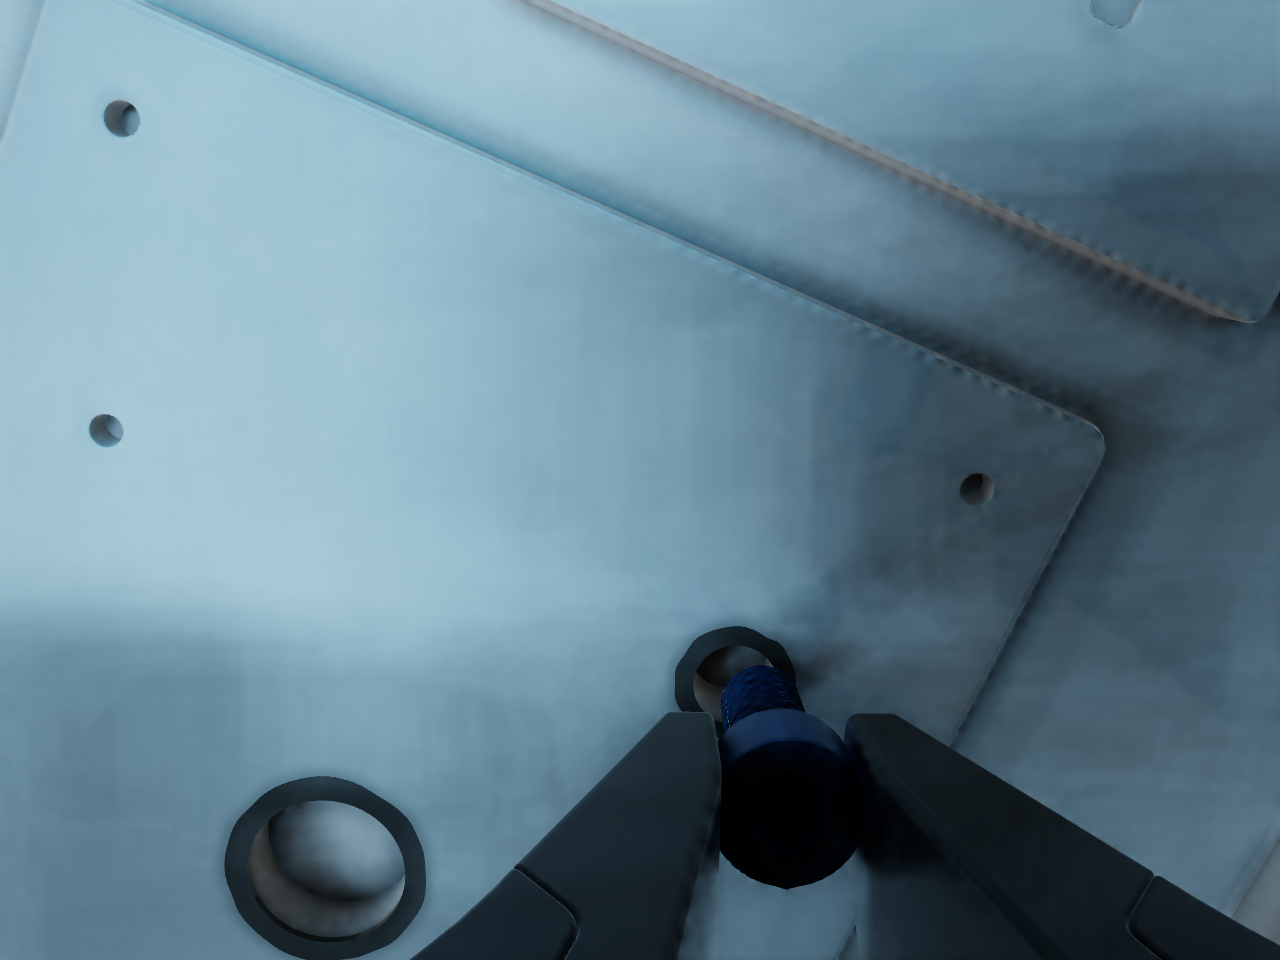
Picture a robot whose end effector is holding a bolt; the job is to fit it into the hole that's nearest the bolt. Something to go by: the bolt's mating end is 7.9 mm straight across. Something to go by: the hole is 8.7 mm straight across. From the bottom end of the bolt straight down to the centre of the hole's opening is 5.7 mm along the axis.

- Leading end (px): (759, 701)
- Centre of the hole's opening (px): (735, 685)
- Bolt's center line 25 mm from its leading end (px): (785, 801)
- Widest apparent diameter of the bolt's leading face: 79 px
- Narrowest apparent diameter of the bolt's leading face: 76 px
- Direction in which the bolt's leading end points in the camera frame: [0.01, -0.14, 0.99]
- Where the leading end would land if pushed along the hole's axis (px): (754, 679)
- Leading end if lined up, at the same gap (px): (739, 707)
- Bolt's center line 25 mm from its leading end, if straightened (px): (790, 826)
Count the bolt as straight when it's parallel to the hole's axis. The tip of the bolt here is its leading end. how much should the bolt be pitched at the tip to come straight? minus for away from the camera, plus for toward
+5°
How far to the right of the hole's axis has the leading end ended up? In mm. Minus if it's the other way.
2.1
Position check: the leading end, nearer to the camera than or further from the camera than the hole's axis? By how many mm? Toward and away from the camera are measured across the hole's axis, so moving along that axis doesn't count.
Nearer, 0.1 mm
